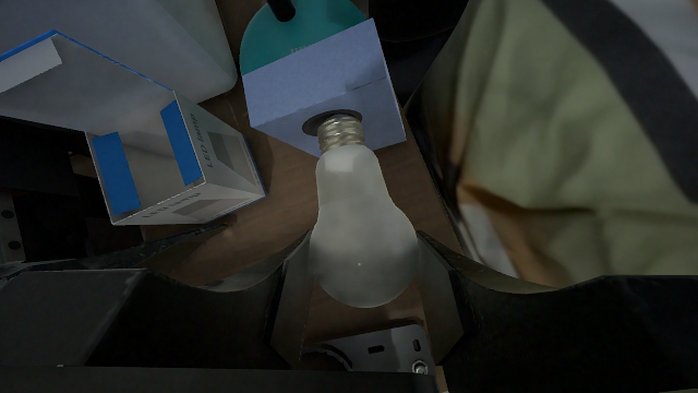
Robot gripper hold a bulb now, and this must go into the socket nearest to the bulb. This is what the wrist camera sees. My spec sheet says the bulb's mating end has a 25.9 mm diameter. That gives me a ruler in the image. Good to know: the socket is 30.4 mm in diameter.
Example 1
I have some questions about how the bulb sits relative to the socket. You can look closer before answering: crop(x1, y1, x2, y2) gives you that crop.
crop(240, 80, 470, 310)
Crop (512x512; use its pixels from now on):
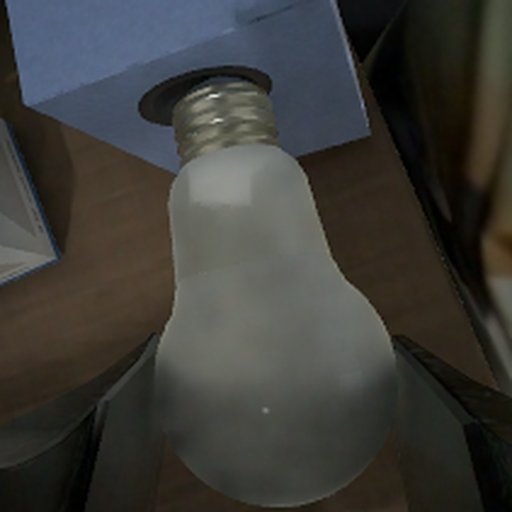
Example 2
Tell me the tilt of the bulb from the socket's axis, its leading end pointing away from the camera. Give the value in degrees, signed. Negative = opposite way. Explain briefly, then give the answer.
If it were straight, the bulb would be seen about 66° from end-on
It's seen about 65° from end-on
Its rear end leans 66 - 65 = 1° towards the camera, so its leading end points away from the camera
Answer: +1
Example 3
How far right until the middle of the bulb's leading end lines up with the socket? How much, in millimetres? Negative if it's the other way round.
-3.5
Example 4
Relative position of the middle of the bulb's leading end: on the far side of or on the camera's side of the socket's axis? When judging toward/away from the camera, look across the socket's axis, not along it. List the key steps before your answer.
Leading end at (216, 84), socket at (205, 99)
Gap along the axis ≈ 1.9 mm
Pushed straight in, it lands at (214, 77)
Its miss has a component of 19.7 px towards the camera
Scale that way ≈ 1.55 px/mm
Offset = 19.7 / 1.55 = 12.7 mm
Answer: camera's side
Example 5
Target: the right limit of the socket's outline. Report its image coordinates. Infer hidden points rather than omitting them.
(259, 87)
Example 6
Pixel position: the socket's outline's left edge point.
(152, 110)
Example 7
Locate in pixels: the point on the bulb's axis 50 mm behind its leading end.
(254, 274)
